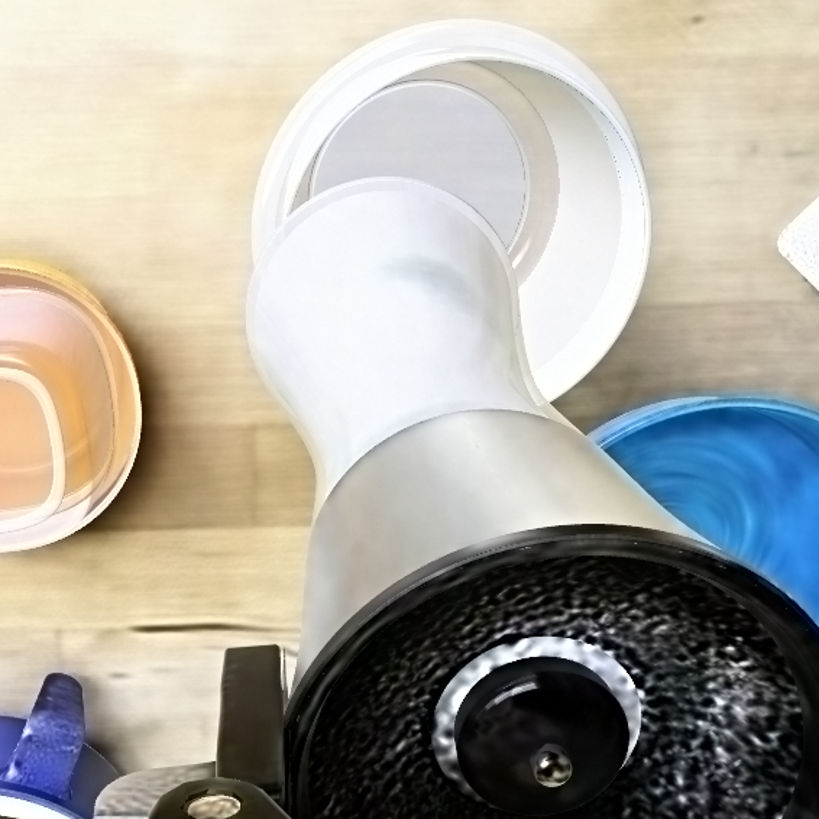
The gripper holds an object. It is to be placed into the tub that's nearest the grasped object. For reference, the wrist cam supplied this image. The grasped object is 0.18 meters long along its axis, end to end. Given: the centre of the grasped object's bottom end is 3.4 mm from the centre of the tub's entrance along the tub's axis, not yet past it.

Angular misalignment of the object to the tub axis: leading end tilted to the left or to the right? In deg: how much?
1.7° right

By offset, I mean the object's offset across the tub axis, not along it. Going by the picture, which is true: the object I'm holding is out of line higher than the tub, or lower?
lower

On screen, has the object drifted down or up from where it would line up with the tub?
Down

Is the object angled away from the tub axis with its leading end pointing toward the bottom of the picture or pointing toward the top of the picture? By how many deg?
0.6° up

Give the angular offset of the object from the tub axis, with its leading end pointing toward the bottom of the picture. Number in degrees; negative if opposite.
-0.6
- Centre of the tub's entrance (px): x=467, y=253
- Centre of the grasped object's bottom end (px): x=380, y=314
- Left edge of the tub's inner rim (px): x=283, y=255
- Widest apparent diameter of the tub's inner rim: 375 px
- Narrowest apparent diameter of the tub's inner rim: 345 px
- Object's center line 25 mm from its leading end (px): x=393, y=347
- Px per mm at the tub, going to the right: 4.4
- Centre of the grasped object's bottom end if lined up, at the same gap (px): x=469, y=256
